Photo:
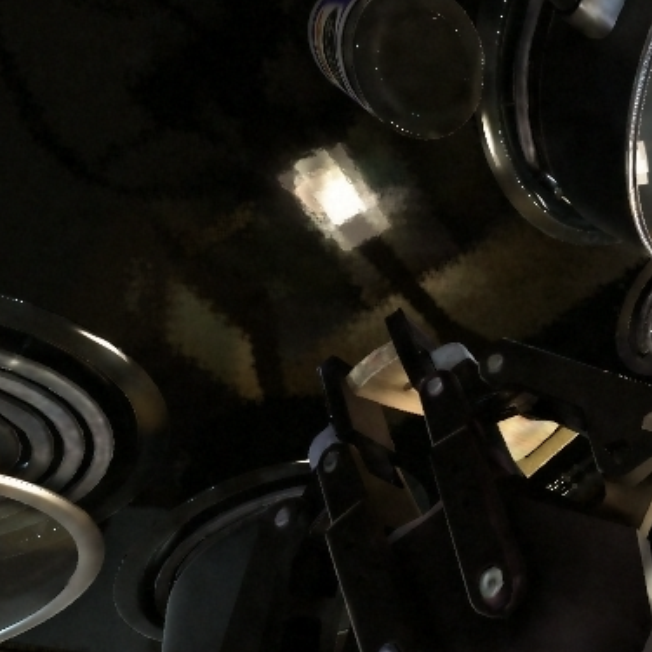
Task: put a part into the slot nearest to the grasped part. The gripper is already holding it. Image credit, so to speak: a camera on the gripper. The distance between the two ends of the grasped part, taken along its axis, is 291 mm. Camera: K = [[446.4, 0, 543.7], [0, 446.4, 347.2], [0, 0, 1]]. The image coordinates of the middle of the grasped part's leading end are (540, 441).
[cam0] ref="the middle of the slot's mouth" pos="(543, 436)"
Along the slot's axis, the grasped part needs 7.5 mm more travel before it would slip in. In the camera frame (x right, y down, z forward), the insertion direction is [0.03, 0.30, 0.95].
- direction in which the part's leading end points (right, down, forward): [0.20, 0.29, 0.94]
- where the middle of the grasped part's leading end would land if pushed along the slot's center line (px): (540, 441)
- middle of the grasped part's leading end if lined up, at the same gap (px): (542, 435)

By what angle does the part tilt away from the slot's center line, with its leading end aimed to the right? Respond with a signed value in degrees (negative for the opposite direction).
+9

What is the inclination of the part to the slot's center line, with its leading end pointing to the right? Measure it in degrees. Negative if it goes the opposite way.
+9

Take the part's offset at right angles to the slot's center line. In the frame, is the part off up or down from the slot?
down

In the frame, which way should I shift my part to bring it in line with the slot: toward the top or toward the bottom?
top
